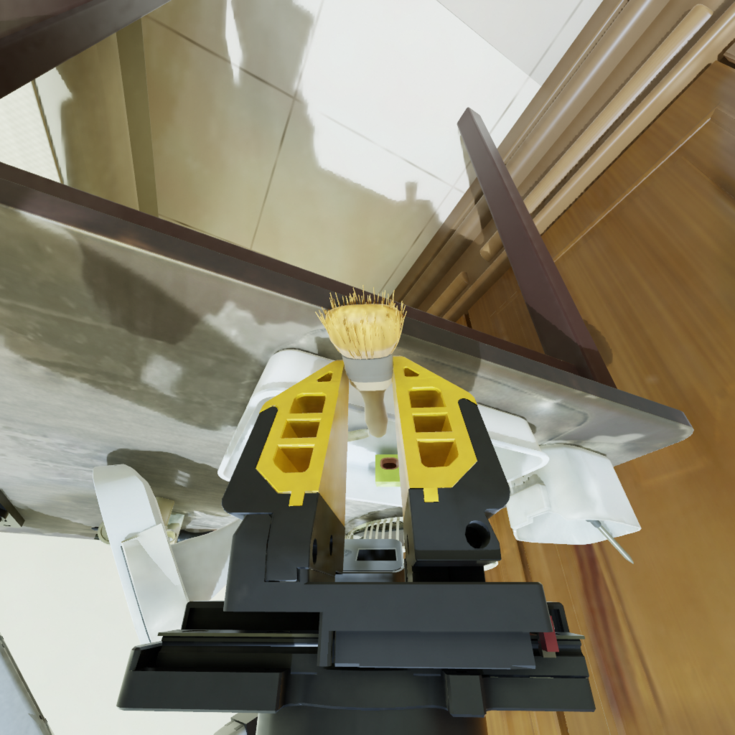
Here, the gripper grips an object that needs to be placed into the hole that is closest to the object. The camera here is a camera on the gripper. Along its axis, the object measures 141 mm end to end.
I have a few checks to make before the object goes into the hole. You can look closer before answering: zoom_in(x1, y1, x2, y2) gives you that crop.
zoom_in(330, 400, 430, 500)
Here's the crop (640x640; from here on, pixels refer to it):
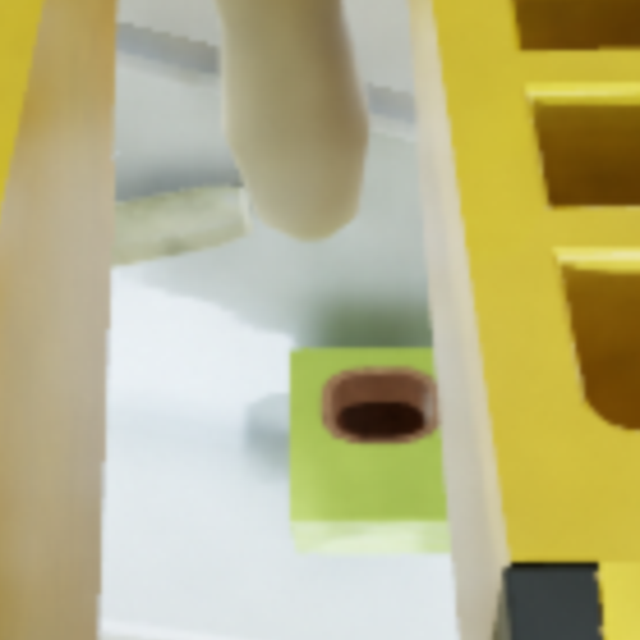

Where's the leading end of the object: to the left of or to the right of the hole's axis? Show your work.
Leading end at (310, 220), hole at (380, 405)
Gap along the axis ≈ 128.1 mm
Pushed straight in, it lands at (330, 436)
Its miss has a component of 50.9 px left
Scale that way ≈ 6.79 px/mm
Offset = 50.9 / 6.79 = 7.5 mm
Answer: left

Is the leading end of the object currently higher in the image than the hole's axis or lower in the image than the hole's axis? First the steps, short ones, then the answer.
Leading end at (310, 220), hole at (380, 405)
Gap along the axis ≈ 128.1 mm
Pushed straight in, it lands at (330, 436)
Its miss has a component of 31.1 px toward the bottom of the picture
Scale that way ≈ 6.88 px/mm
Offset = 31.1 / 6.88 = 4.5 mm
Answer: lower

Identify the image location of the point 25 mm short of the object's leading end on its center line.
(299, 147)

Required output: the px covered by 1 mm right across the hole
6.8

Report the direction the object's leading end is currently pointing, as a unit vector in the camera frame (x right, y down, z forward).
[0.06, 0.43, 0.90]

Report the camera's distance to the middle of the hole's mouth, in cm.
35.7 cm
